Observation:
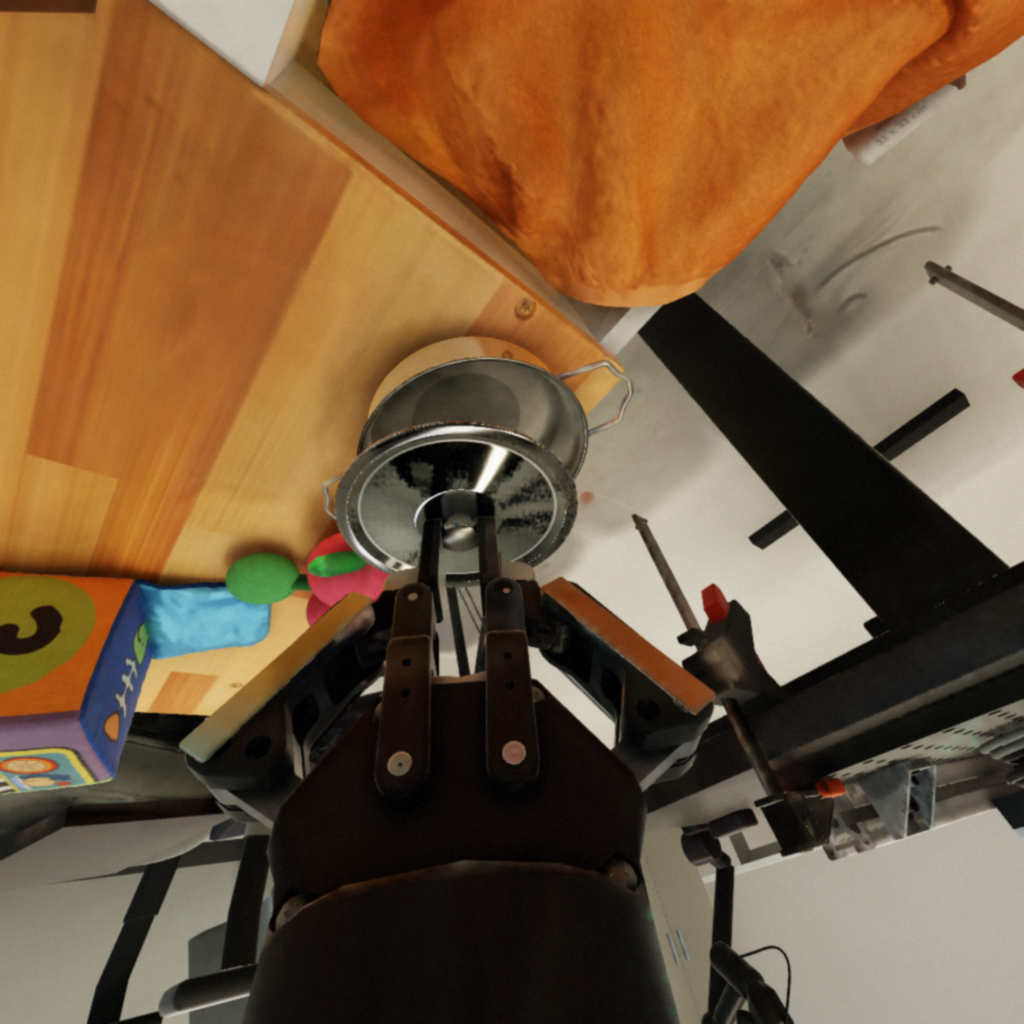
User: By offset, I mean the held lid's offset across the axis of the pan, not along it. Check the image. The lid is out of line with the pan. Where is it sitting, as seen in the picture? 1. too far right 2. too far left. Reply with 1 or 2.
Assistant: 2
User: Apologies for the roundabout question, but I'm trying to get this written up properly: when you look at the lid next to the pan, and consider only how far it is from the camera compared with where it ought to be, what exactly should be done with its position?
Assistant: Move it closer to the camera
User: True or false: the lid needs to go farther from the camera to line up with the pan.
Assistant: False
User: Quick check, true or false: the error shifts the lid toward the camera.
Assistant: False
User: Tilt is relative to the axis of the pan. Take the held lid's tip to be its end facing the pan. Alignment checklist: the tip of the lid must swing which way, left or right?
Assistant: left
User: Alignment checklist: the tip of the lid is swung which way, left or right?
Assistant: right
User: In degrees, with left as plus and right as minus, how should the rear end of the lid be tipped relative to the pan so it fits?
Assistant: -7°
